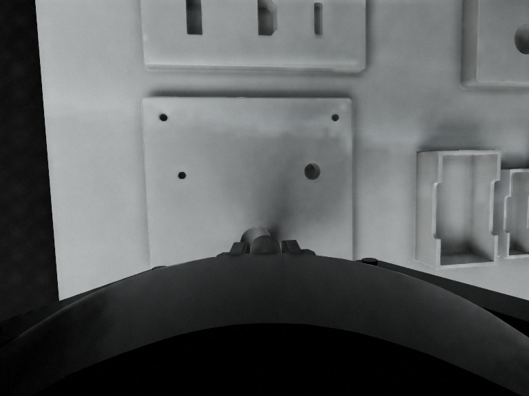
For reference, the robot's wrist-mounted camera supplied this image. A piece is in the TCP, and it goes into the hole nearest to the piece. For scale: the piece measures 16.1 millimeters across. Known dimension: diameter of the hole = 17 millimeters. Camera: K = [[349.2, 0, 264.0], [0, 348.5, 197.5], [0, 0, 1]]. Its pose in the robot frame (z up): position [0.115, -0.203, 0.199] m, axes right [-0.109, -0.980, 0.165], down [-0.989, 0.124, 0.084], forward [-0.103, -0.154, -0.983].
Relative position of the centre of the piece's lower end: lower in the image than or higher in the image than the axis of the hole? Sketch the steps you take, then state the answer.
Leading end at (265, 249), hole at (256, 242)
Gap along the axis ≈ 6.0 mm
Pushed straight in, it lands at (263, 247)
Its miss has a component of 4.7 px down in the image
Scale that way ≈ 1.82 px/mm
Offset = 4.7 / 1.82 = 2.6 mm
Answer: lower
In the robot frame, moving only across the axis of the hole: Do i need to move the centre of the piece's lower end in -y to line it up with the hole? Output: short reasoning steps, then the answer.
Move right ≈ -3.9 mm, along [-0.11, -0.99, 0.00]
Move down in the image ≈ -2.6 mm, along [-0.99, 0.11, 0.00]
y: -3.9 × -0.99 + -2.6 × 0.11 = 3.6 mm
Answer: no
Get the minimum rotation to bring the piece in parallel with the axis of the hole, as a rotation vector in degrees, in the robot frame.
[10, 3, 0]
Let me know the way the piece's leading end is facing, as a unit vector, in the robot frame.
[0.06, -0.17, -0.98]
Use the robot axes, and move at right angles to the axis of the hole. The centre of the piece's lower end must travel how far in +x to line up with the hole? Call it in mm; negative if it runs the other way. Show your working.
Move right ≈ -3.9 mm, along [-0.11, -0.99, 0.00]
Move down in the image ≈ -2.6 mm, along [-0.99, 0.11, 0.00]
x: -3.9 × -0.11 + -2.6 × -0.99 = 3.0 mm
Answer: 3.0
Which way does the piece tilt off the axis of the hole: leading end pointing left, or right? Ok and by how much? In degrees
Hard to tell from this view: probably between 9° left and 22° right. A closer look or another angle would help.
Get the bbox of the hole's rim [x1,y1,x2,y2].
[240, 227, 271, 258]
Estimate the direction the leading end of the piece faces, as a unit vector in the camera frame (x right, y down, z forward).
[0.00, -0.16, 0.99]
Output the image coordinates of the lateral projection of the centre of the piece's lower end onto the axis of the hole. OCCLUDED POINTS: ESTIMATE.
(258, 245)
